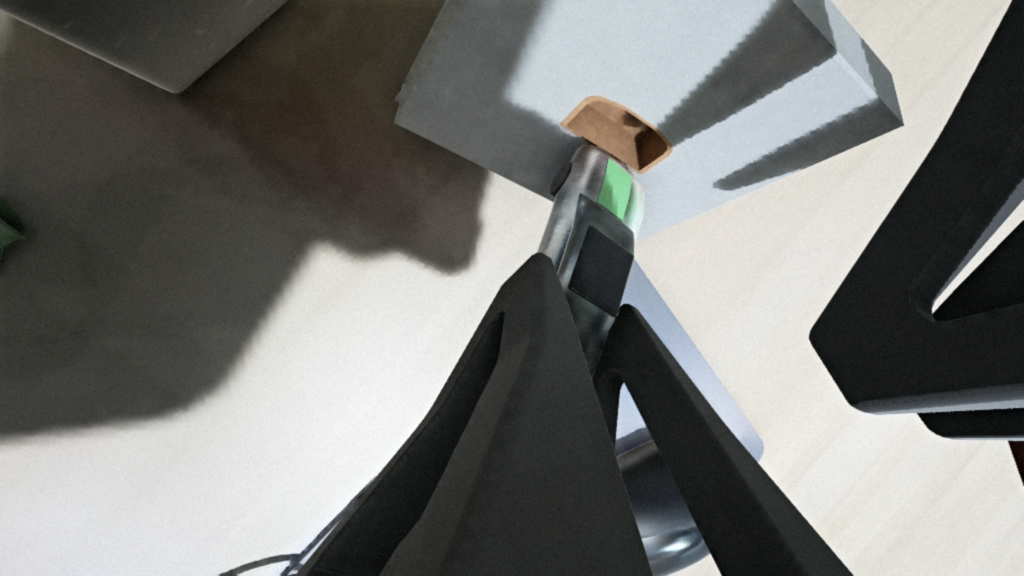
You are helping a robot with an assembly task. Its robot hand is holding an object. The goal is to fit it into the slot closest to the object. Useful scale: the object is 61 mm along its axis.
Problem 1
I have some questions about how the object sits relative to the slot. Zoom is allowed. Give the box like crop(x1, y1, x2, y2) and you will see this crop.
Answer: crop(420, 0, 760, 340)
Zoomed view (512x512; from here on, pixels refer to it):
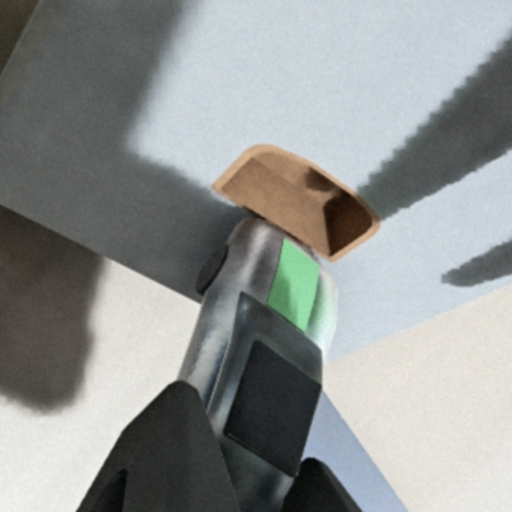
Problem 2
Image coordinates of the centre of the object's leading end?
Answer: (290, 246)
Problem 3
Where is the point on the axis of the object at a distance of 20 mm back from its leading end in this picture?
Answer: (258, 343)
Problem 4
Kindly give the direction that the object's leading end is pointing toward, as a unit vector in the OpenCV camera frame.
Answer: [0.34, -0.87, 0.35]
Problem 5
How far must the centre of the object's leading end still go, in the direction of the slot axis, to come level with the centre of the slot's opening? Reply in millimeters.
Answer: 1.4 mm
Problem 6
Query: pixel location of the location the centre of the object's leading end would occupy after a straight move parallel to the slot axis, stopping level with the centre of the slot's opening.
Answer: (291, 239)
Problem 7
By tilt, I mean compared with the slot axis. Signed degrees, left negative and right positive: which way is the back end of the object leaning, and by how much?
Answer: -12°
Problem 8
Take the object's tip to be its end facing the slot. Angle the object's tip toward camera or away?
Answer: toward
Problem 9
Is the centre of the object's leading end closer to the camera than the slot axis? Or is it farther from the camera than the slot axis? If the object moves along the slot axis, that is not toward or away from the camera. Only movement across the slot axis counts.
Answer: farther
